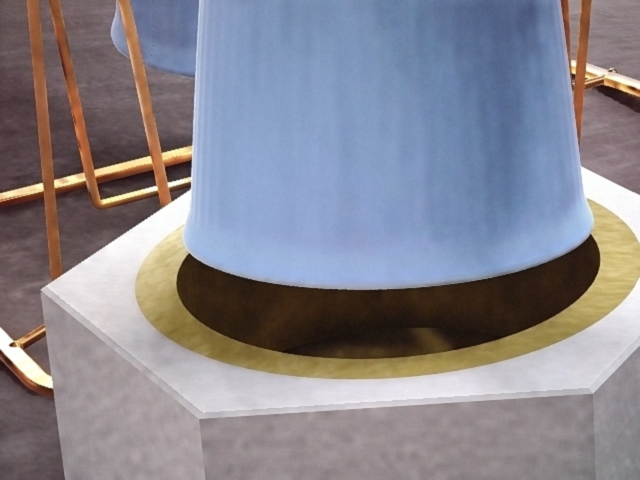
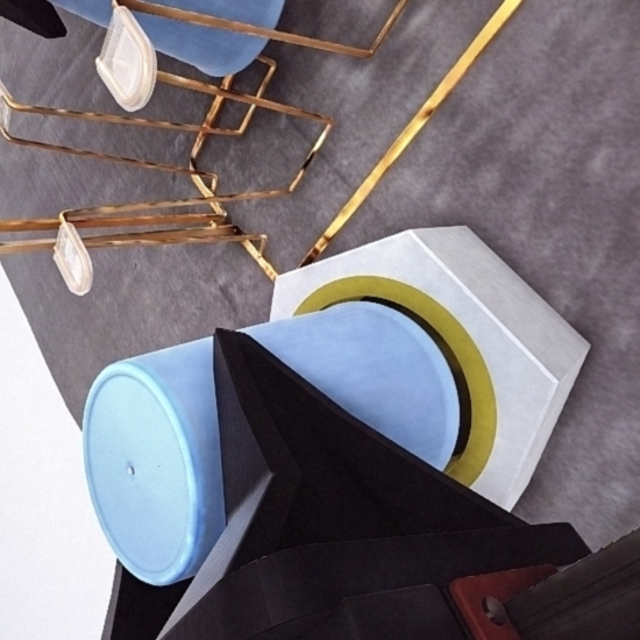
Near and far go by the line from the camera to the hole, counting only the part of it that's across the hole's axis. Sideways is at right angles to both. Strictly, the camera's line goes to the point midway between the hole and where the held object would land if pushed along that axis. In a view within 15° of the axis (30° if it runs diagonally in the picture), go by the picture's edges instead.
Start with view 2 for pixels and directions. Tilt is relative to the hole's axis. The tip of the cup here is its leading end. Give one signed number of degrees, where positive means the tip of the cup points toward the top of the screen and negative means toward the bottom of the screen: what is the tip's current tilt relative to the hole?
-6

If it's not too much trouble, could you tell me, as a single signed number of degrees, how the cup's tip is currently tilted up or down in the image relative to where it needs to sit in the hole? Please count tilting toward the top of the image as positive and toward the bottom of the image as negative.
-6°

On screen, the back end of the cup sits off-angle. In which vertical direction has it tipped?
Up

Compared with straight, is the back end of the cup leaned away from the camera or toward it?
Toward the camera

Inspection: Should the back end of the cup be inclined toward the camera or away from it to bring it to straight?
The back end should be inclined 4° away from the camera.
